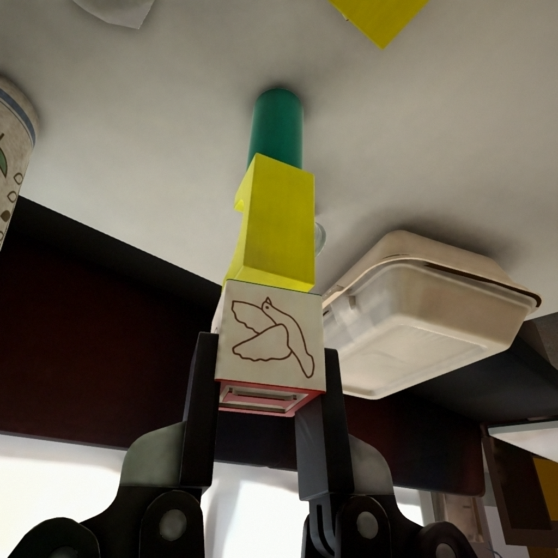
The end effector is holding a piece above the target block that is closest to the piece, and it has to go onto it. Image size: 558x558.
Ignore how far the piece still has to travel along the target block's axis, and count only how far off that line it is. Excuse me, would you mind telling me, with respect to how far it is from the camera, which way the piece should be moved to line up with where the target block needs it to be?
Farther from the camera

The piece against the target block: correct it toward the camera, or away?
away

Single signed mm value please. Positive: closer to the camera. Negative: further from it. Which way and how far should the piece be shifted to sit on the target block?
-19.8

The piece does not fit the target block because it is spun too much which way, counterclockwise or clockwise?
counterclockwise

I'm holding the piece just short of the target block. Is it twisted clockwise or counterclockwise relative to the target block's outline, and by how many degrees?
Counterclockwise, 7 degrees.

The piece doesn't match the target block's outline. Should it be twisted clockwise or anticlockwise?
clockwise
